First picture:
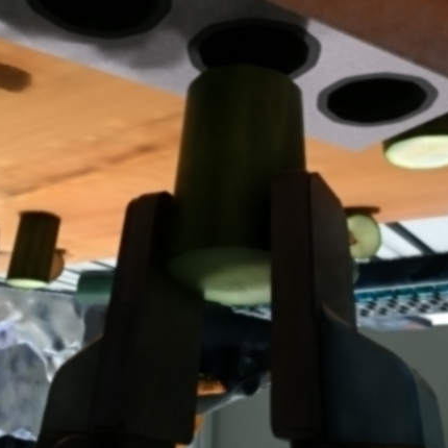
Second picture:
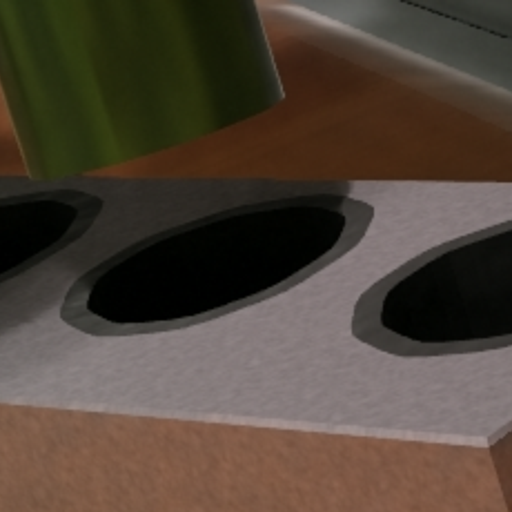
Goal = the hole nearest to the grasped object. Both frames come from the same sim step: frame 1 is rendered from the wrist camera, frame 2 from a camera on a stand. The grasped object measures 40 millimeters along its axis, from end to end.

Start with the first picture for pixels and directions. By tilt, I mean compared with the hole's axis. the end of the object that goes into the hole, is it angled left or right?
right
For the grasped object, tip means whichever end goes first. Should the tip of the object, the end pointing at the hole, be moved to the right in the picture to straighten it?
No
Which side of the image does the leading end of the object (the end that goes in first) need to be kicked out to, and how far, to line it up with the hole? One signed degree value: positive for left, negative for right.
2°
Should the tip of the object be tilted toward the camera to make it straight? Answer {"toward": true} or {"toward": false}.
{"toward": true}
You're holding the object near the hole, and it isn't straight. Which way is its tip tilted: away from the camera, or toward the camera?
away
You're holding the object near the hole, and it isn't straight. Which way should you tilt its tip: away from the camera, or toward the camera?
toward
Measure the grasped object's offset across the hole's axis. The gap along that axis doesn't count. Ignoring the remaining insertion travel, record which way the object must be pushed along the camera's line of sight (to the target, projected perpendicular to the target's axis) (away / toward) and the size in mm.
Away, 2 mm
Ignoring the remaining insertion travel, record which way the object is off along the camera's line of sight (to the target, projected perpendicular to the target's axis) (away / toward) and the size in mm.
Toward, 2 mm
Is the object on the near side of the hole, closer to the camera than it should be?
Yes
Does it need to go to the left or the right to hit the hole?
right
